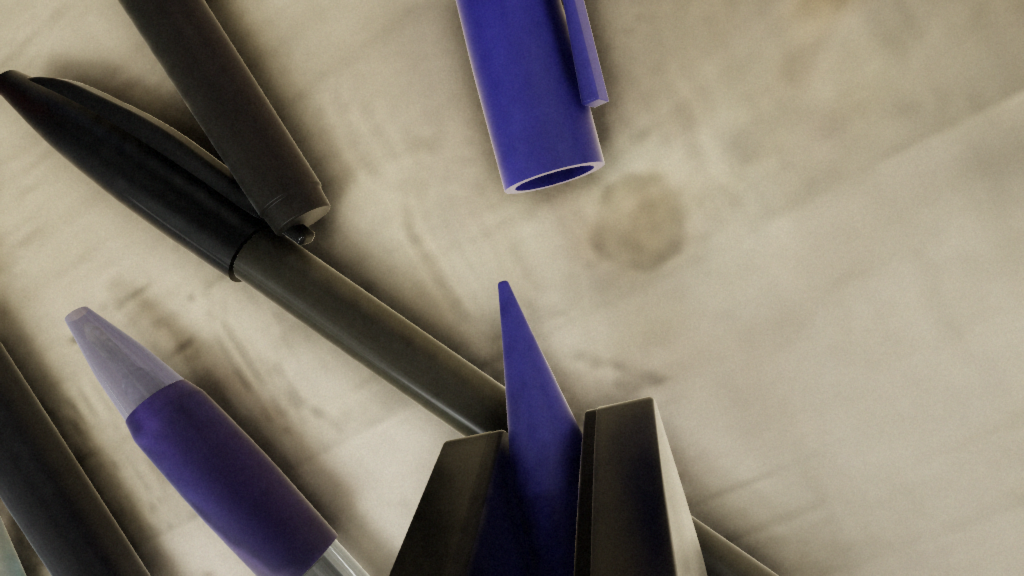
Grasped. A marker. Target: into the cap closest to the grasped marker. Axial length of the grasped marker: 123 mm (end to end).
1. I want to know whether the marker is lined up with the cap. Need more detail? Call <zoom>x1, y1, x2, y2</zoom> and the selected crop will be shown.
<zoom>260, 60, 770, 570</zoom>
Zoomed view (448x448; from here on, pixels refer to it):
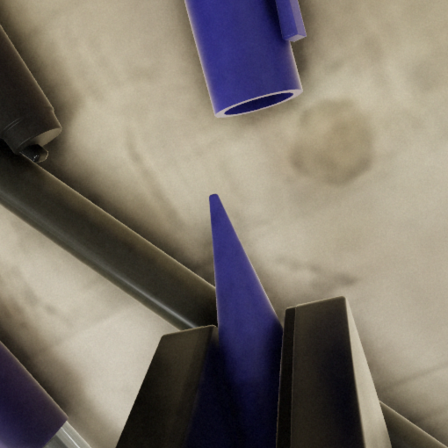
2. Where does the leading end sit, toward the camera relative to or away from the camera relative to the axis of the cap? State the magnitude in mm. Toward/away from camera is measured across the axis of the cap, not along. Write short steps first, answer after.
Leading end at (213, 194), cap at (258, 104)
Gap along the axis ≈ 9.8 mm
Pushed straight in, it lands at (191, 112)
Its miss has a component of 10.2 px toward the camera
Scale that way ≈ 1.26 px/mm
Offset = 10.2 / 1.26 = 8.1 mm
Final answer: 8.1 mm toward
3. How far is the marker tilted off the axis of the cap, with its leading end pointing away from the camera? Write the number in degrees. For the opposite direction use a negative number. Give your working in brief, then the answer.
If it were straight, the marker would be seen about 90° from end-on
It's seen about 84° from end-on
Its back end leans 90 - 84 = 6° toward the camera, so its leading end points away from the camera
Final answer: 6
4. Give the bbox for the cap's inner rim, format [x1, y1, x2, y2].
[224, 92, 293, 114]
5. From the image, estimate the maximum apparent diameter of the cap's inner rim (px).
72
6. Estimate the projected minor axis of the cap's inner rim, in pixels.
10
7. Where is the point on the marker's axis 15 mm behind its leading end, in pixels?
(247, 322)
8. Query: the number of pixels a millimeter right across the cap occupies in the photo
7.7
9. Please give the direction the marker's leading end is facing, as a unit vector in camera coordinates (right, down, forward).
[-0.26, -0.96, 0.08]
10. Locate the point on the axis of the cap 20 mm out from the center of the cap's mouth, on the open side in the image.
(297, 252)
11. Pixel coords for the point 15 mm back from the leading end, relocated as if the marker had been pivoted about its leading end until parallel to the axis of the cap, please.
(246, 319)
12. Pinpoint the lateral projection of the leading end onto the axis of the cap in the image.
(277, 176)
